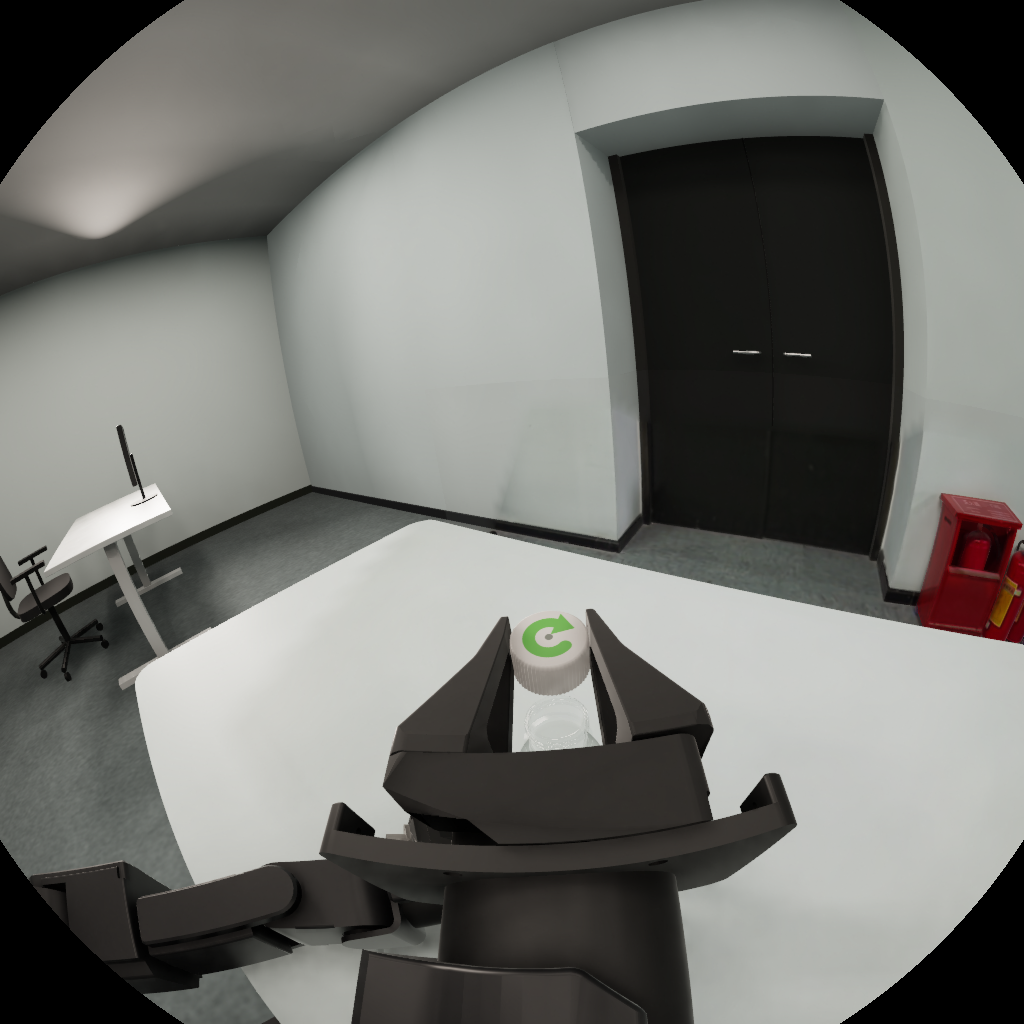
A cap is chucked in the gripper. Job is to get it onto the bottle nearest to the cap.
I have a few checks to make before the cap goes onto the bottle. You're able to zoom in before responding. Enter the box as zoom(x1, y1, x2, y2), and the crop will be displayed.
zoom(440, 600, 640, 800)
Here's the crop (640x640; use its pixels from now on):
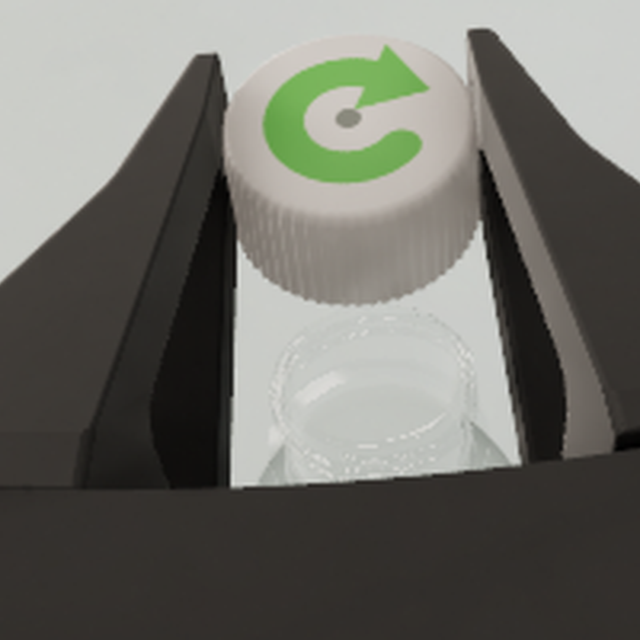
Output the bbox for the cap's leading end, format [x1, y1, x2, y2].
[233, 116, 481, 306]
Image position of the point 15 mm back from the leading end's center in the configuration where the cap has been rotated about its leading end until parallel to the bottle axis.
x=348, y=117
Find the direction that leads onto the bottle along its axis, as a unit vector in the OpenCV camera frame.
[0.13, 0.92, 0.38]
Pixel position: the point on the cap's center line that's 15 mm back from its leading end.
x=349, y=129
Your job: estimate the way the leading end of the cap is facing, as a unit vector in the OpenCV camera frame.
[0.12, 0.86, 0.50]
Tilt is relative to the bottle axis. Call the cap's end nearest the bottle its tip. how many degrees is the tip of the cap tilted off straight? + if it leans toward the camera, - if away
-8.0°
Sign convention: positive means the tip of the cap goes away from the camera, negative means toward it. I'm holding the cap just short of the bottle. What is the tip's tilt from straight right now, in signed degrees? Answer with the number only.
8.0
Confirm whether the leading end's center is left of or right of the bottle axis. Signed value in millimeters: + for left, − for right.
0
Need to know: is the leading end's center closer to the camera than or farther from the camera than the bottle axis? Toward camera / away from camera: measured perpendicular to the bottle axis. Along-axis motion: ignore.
farther
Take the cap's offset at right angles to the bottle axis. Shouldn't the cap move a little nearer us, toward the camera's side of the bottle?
Yes
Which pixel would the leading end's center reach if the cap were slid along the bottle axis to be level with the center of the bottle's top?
x=372, y=357
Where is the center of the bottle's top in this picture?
x=371, y=371
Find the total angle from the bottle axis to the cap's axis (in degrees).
8.0°
